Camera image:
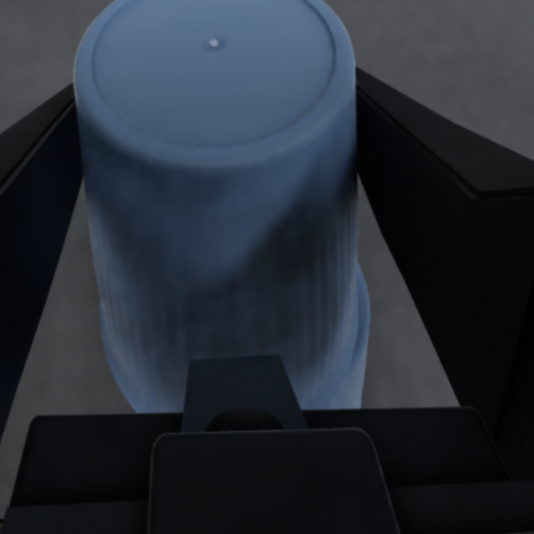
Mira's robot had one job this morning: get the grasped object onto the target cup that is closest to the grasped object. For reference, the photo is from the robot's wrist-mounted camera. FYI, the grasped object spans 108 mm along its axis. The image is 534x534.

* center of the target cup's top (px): x=286, y=288
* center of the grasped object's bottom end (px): x=227, y=278
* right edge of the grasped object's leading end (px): x=357, y=296
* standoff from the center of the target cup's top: 12.0 mm
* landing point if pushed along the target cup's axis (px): x=228, y=291
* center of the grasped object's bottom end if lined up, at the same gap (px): x=288, y=275

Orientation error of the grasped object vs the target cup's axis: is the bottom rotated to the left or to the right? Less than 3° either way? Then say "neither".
neither

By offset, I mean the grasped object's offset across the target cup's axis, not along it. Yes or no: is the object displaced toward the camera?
Yes

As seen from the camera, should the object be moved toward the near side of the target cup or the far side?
far

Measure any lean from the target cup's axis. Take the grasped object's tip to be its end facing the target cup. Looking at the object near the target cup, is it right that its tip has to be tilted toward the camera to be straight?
No

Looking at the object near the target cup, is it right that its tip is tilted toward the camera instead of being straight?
Yes
